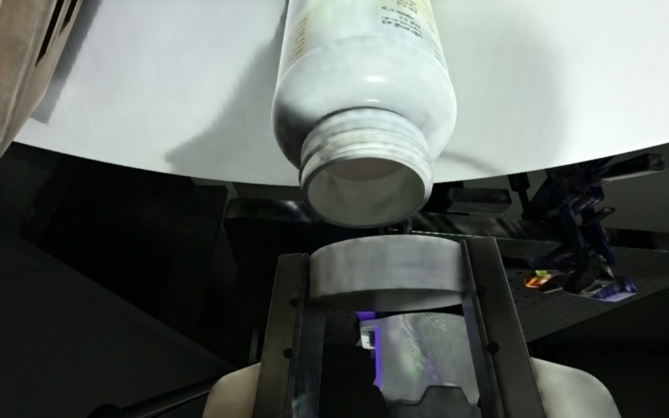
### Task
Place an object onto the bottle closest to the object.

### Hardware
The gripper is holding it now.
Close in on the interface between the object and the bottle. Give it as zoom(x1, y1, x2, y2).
zoom(240, 80, 510, 350)
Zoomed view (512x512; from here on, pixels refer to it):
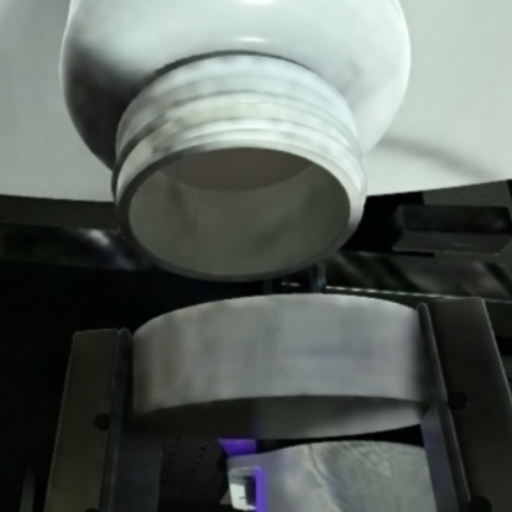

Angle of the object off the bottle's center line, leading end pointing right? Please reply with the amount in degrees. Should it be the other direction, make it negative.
0

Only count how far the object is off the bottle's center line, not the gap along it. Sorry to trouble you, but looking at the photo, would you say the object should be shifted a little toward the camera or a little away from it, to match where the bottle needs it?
toward

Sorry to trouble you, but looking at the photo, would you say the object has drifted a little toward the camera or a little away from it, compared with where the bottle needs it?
away

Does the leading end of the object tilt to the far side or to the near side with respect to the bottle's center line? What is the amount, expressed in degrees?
near side, 11 degrees

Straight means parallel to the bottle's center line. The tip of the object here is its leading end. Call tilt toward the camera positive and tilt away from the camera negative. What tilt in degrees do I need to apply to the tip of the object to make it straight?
-11°
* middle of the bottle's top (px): (237, 221)
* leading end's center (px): (276, 339)
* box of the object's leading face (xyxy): [132, 293, 430, 369]
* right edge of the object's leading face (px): (427, 332)
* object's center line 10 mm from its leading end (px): (282, 413)
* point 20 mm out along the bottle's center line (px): (243, 349)
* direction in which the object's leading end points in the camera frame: [-0.01, -0.92, 0.38]
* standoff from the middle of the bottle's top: 15.7 mm
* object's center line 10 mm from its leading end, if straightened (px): (282, 409)
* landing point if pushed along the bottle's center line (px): (269, 244)
